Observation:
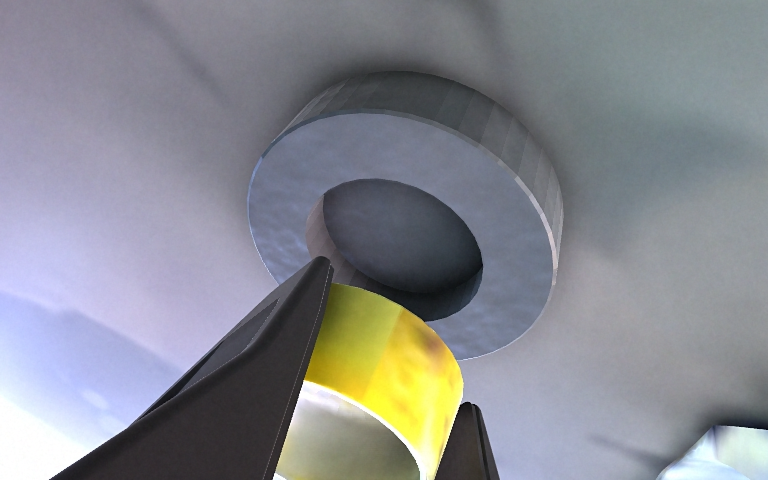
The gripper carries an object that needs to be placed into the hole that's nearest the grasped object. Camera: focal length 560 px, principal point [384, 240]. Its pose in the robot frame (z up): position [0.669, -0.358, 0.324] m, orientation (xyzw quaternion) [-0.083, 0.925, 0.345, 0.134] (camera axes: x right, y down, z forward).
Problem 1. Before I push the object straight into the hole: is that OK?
Not yet. Move the object 2.4 mm to the left and 5.3 mm away from the viewer. Then guide it straight in.
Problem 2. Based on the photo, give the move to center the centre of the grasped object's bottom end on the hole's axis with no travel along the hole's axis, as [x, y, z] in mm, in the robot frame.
[3.5, 4.6, 0.0]
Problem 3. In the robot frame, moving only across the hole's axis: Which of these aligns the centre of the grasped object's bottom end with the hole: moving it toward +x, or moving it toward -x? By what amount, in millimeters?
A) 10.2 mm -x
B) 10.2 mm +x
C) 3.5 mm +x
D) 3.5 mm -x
C
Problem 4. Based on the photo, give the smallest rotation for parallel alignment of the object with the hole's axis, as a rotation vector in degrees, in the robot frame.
[1, -1, 0]
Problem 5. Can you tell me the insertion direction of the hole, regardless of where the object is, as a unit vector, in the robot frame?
[0.00, 0.00, -1.00]
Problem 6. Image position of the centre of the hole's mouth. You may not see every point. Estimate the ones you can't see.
[390, 257]
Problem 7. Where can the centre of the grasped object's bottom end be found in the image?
[357, 358]
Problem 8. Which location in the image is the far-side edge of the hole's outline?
[366, 311]
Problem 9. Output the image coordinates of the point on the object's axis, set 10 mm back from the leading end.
[336, 405]
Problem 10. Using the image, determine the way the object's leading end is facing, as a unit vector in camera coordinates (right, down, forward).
[0.32, -0.63, 0.71]
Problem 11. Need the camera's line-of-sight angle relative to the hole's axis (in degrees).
45 degrees
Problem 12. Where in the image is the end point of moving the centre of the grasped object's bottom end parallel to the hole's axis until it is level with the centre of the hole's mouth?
[407, 245]
